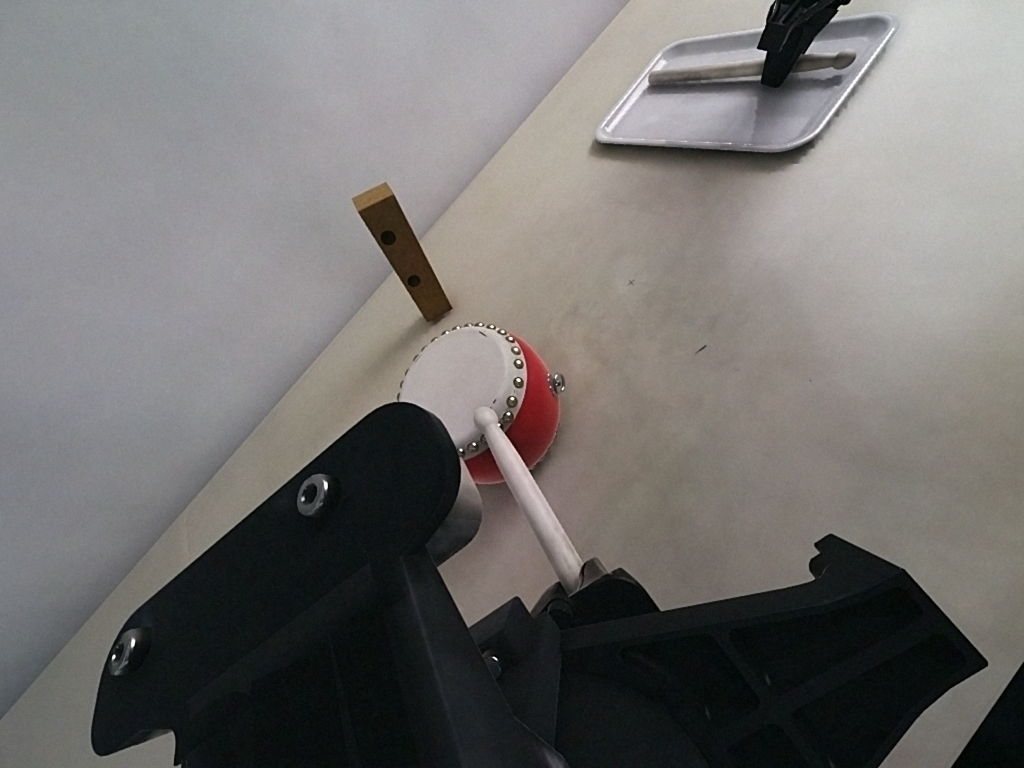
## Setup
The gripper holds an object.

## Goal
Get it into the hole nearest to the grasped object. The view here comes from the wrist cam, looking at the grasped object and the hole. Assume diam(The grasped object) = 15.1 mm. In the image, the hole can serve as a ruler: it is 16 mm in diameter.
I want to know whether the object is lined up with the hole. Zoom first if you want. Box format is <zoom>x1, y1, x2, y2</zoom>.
<zoom>260, 170, 650, 560</zoom>
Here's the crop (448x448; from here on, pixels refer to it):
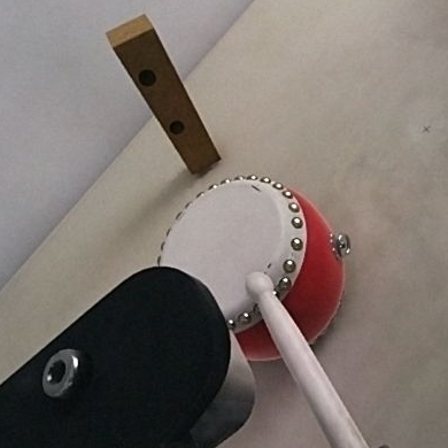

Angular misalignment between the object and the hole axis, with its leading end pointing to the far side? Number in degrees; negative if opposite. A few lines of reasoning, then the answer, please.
Leading end at [252, 274]
50 mm back along its center line: [294, 350]
If it were straight, that would be at [291, 349]
The difference has a component of 3.3 px to the far side
At about 0.76 px/mm, that's 3.3 / 0.76 = 4.3 mm
Its back end leans asin(4.3 / 50) = 5° that way, so its leading end points to the near side
Final answer: -5

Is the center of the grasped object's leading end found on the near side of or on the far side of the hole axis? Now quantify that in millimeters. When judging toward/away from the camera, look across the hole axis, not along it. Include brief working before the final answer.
Leading end at [252, 274], hole at [147, 78]
Gap along the axis ≈ 256.1 mm
Pushed straight in, it lands at [147, 78]
Its miss has a component of 0.1 px to the near side
Scale that way ≈ 1.09 px/mm
Offset = 0.1 / 1.09 = 0.1 mm
Final answer: 0.1 mm to the near side
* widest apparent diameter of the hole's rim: 18 px
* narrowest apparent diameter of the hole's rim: 16 px
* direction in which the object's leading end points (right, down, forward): [-0.48, -0.72, 0.50]
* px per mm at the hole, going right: 1.1
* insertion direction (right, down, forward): [-0.45, -0.69, 0.57]
